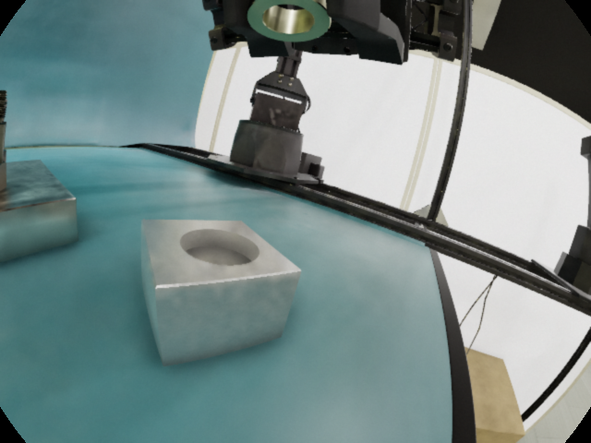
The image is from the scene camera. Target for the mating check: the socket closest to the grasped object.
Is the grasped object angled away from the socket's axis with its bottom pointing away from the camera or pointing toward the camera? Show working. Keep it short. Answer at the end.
If it were straight, the grasped object would be seen about 120° from end-on
It's seen about 129° from end-on
Its back end leans 129 - 120 = 9° away from the camera, so its bottom points toward the camera
=> Toward

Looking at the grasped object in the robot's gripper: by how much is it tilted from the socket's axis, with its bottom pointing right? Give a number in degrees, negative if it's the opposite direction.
6

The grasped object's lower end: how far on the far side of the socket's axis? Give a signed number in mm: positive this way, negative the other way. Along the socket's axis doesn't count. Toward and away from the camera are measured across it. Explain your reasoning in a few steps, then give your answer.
Bottom at (288, 20), socket at (220, 244)
Gap along the axis ≈ 74.3 mm
Pushed straight in, it lands at (230, 254)
Its miss has a component of 8.1 px toward the camera
Scale that way ≈ 1.32 px/mm
Offset = 8.1 / 1.32 = 6.1 mm
=> -6.1

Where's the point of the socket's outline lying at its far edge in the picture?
(223, 230)

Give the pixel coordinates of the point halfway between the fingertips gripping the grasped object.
(284, 1)

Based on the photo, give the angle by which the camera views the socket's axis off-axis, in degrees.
65°

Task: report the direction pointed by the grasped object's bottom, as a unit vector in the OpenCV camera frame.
[-0.10, 0.98, 0.14]

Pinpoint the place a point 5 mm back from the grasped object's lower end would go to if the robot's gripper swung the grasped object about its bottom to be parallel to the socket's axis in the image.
(292, 8)
